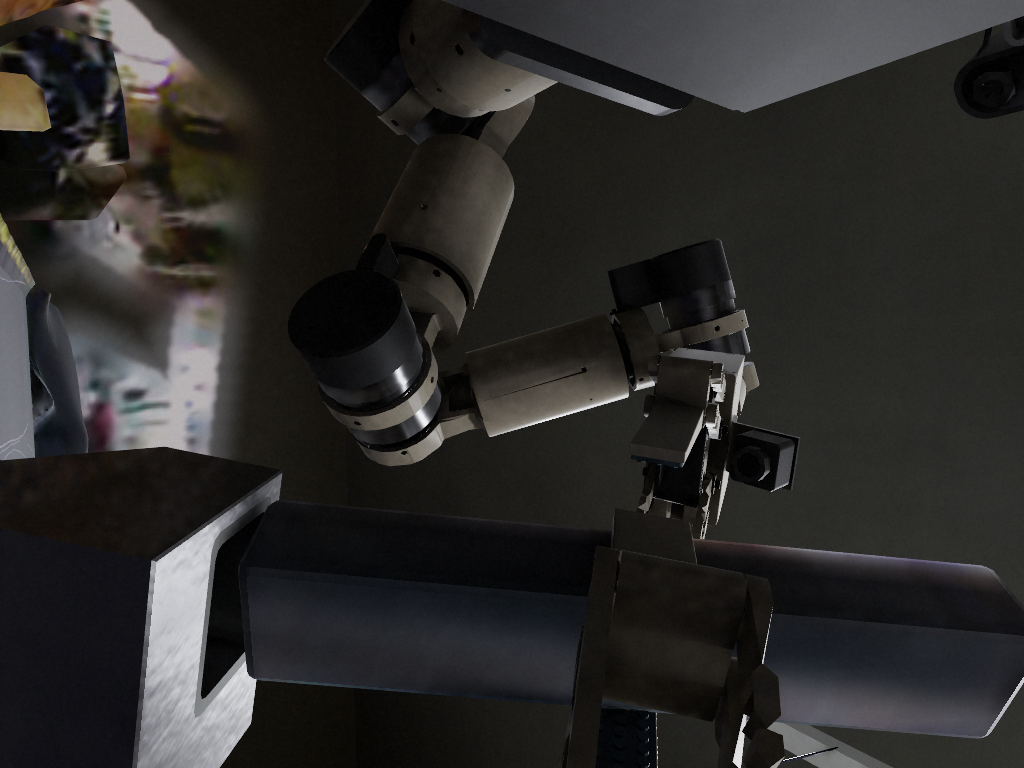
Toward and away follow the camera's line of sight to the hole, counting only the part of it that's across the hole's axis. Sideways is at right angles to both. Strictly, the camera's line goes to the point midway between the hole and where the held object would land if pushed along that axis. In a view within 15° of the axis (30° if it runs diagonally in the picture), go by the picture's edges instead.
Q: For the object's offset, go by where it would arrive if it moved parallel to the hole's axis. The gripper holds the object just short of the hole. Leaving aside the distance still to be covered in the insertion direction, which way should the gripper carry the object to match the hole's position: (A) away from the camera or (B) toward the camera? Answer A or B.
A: B
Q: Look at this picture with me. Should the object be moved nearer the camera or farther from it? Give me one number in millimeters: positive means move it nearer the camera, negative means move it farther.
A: +1.3 mm
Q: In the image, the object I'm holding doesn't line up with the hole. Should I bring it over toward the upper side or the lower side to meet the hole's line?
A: lower
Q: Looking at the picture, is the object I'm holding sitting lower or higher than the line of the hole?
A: higher
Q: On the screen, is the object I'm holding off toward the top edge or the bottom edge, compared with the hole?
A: top
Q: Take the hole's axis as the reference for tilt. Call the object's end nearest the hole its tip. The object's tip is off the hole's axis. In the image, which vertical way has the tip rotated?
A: Down
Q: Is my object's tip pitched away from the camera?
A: No.
